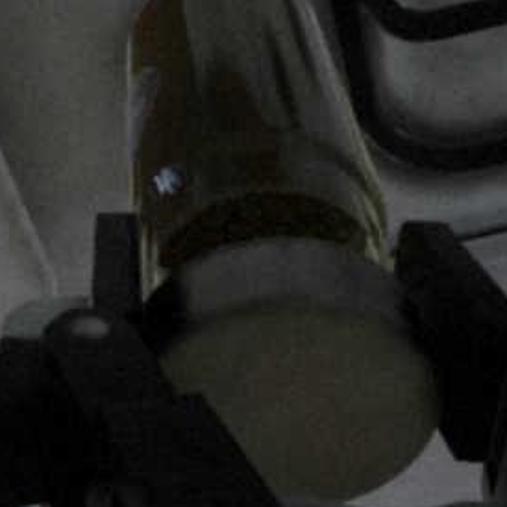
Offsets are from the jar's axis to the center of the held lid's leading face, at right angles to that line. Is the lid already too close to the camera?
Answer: No

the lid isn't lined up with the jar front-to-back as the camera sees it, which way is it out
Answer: back, away from the camera

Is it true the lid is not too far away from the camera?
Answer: No
